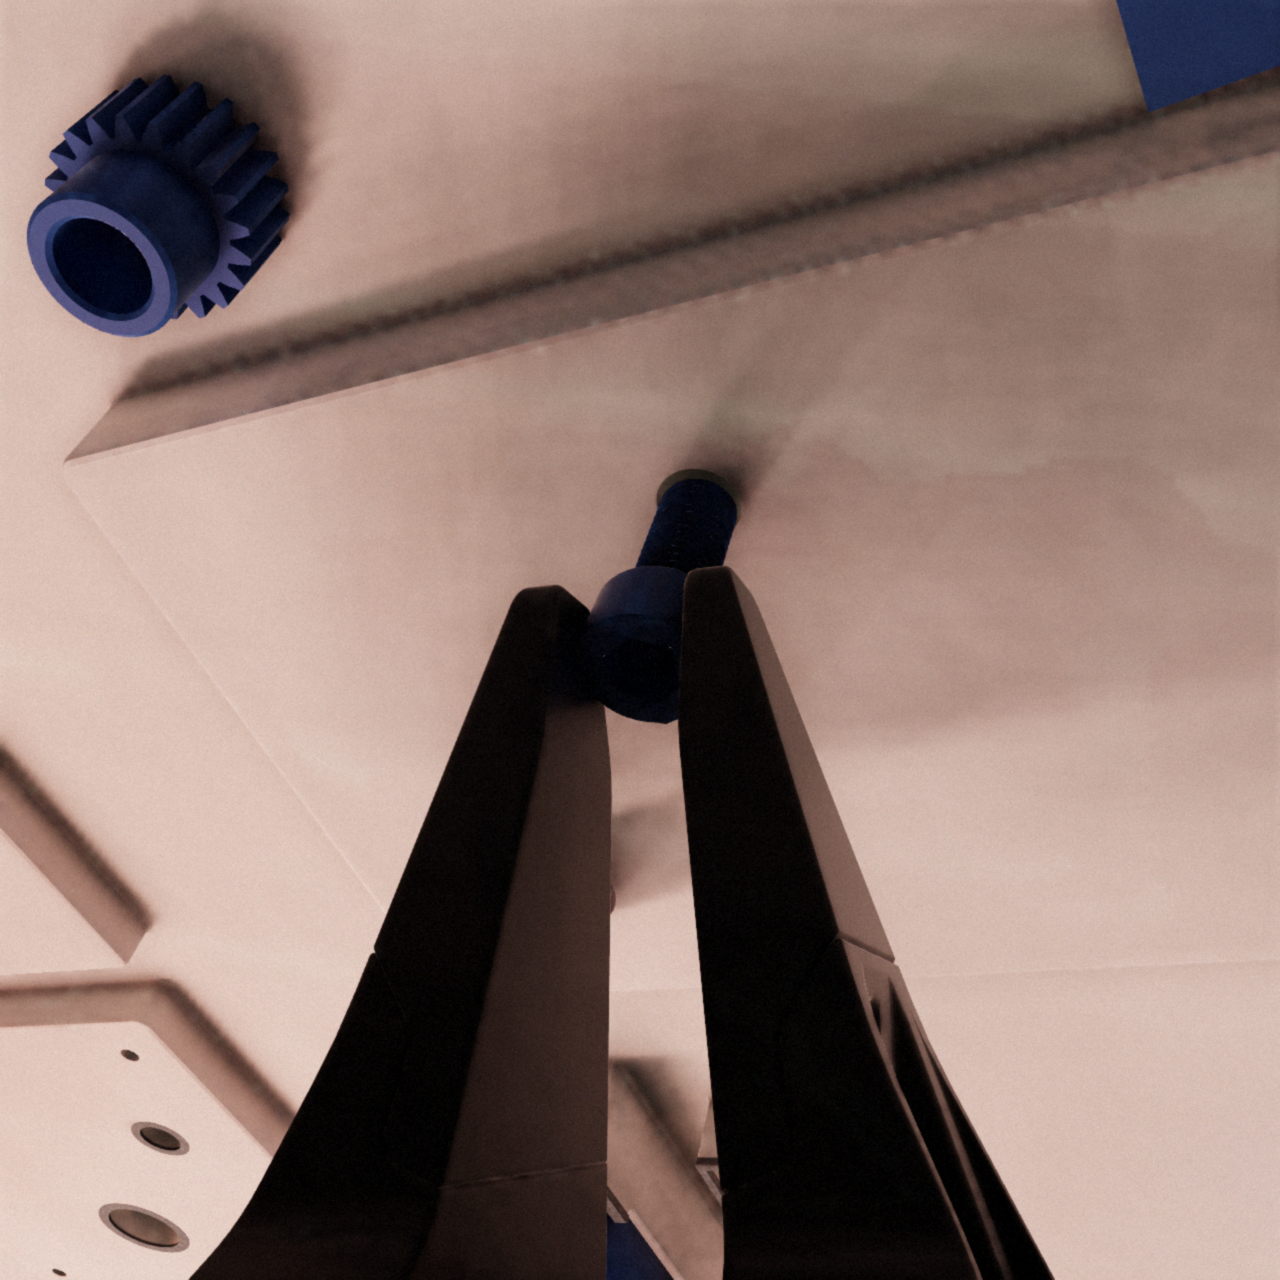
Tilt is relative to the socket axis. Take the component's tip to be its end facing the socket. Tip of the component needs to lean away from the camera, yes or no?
No
